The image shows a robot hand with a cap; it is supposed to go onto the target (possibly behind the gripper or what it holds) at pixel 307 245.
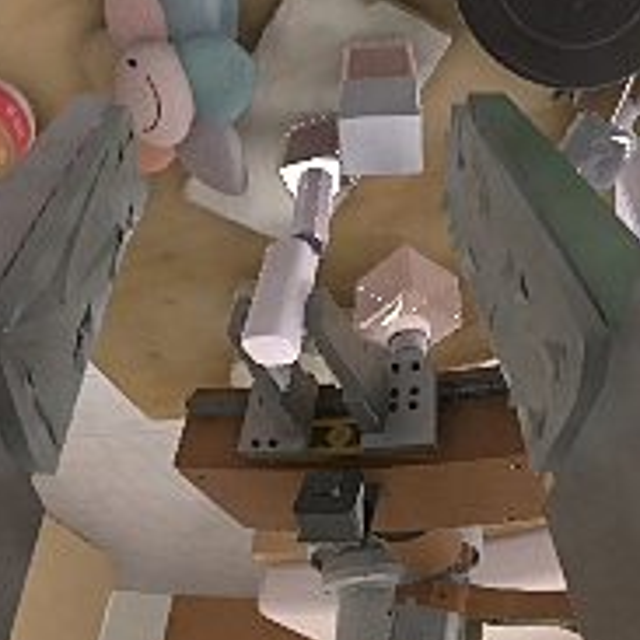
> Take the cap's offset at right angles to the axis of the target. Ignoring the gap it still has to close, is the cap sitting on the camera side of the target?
No

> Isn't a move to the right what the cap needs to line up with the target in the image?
Yes

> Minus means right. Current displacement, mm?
4.7 mm

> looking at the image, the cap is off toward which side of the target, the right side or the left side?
the left side

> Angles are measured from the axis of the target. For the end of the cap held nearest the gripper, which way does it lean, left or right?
left

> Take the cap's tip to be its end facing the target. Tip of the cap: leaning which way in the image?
Right
